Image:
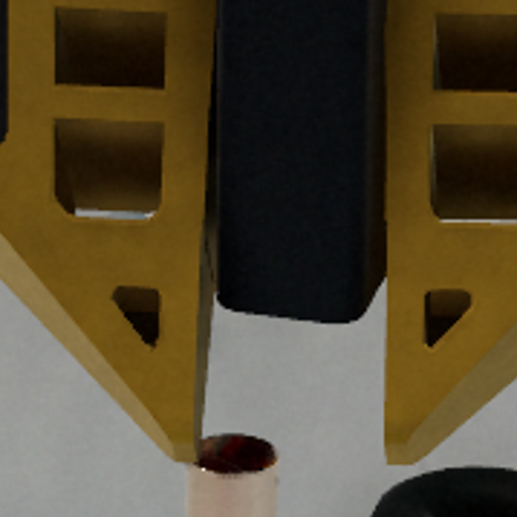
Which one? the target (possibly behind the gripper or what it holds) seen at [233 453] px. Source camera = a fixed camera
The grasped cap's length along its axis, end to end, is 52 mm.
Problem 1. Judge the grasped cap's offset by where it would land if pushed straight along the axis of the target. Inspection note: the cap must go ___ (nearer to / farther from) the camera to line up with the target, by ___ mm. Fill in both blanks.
Nearer to, 2.0 mm
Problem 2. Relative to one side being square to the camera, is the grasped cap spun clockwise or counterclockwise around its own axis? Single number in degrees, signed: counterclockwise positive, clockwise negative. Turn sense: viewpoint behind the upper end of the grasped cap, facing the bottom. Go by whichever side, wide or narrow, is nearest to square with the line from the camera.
-14
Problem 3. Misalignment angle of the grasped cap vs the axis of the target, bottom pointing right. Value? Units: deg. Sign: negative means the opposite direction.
1
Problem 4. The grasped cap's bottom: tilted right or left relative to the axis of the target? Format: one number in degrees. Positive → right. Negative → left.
1
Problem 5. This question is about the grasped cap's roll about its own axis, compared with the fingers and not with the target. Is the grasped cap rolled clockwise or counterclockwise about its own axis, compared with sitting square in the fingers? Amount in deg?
clockwise, 11 degrees
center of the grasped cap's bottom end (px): (302, 285)
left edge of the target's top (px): (185, 452)
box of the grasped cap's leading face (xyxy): [209, 243, 394, 327]
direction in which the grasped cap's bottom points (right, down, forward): [0.00, 0.87, 0.48]
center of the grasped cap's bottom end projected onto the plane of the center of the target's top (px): (298, 446)
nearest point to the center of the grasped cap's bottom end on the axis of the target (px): (236, 292)
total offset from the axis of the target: 6.8 mm
